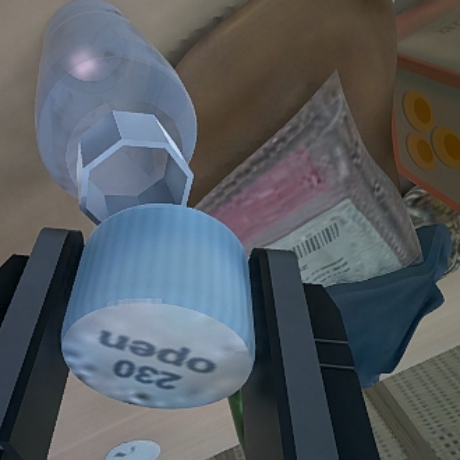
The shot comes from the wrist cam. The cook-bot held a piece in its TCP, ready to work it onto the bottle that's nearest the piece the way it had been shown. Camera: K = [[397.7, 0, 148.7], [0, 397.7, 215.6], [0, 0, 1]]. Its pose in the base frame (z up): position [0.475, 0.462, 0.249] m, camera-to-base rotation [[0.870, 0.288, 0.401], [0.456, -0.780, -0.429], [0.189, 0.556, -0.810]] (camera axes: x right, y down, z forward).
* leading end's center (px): (164, 266)
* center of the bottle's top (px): (136, 192)
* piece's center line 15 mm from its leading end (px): (158, 326)
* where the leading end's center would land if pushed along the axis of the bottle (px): (146, 212)
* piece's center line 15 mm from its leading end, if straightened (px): (182, 321)

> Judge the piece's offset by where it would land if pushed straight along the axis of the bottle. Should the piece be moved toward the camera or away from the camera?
toward the camera

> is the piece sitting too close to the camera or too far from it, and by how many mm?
too far from the camera, 6.4 mm

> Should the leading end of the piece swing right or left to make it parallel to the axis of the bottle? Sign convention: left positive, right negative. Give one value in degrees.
+17

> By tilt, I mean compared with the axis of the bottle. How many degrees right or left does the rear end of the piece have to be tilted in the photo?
17° right.

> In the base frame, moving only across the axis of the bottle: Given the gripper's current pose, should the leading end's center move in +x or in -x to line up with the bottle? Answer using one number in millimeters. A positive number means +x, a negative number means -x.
-4.8

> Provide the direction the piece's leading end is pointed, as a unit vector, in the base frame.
[0.22, 0.20, -0.96]

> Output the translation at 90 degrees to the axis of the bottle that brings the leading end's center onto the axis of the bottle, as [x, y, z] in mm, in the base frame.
[-4.8, 4.3, 0.0]

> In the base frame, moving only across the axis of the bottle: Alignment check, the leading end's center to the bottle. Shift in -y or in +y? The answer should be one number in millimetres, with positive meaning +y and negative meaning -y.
+4.3

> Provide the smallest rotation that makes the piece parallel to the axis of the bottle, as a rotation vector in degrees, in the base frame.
[-12, 13, 0]
